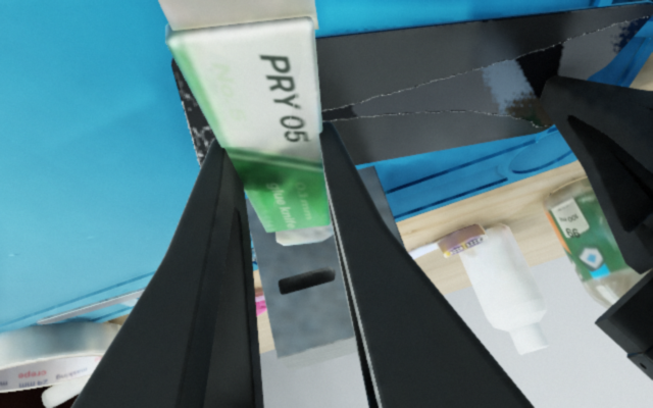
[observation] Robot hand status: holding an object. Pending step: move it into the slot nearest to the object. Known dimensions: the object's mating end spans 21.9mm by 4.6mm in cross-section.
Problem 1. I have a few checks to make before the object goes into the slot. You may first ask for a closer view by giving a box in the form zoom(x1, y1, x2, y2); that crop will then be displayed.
zoom(230, 140, 460, 370)
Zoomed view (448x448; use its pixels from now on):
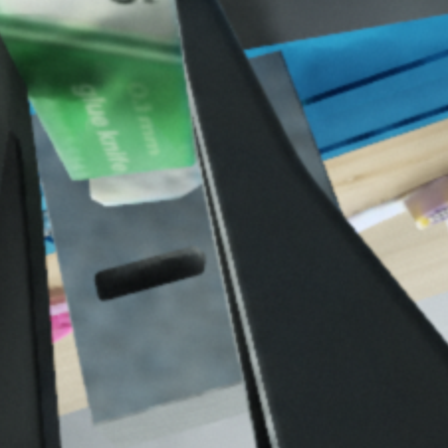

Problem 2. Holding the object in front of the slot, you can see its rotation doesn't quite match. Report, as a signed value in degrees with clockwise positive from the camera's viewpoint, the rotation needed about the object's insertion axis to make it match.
-7 degrees

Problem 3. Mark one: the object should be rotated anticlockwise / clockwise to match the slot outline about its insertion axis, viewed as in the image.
anticlockwise

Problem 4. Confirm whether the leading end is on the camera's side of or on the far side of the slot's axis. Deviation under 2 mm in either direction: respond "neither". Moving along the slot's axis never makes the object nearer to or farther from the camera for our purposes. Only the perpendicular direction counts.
far side

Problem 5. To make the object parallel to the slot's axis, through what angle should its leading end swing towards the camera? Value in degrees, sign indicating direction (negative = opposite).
0
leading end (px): [146, 201]
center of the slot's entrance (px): [151, 272]
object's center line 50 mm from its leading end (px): [113, 71]
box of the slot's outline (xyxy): [95, 245, 205, 300]
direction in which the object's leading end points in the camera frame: [0.04, 0.43, 0.90]
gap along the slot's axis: 24 mm
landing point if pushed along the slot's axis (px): [155, 240]
